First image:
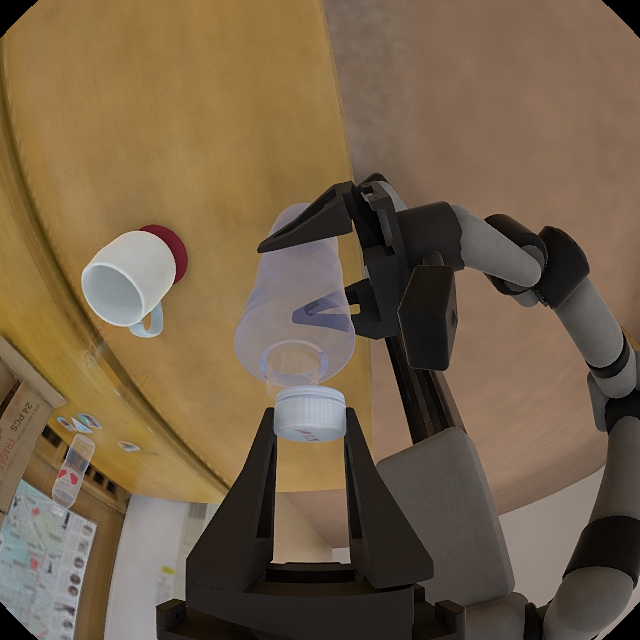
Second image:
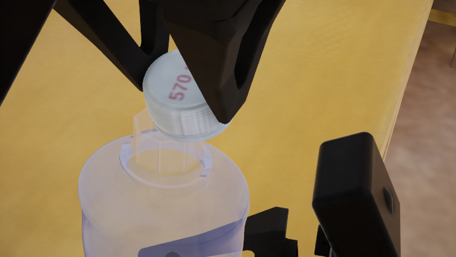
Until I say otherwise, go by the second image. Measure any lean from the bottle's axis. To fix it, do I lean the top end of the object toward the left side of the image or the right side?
Right side

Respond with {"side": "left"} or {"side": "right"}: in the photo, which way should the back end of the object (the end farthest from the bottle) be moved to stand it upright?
{"side": "right"}

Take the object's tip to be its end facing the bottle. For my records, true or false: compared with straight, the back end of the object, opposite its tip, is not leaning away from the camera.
True

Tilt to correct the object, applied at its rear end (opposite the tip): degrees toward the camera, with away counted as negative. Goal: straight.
-15°

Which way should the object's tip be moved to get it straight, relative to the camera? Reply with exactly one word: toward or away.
toward

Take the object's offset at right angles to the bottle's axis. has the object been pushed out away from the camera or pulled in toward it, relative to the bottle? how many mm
pulled in toward the camera, 2.0 mm

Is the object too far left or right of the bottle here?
right

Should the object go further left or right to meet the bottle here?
left
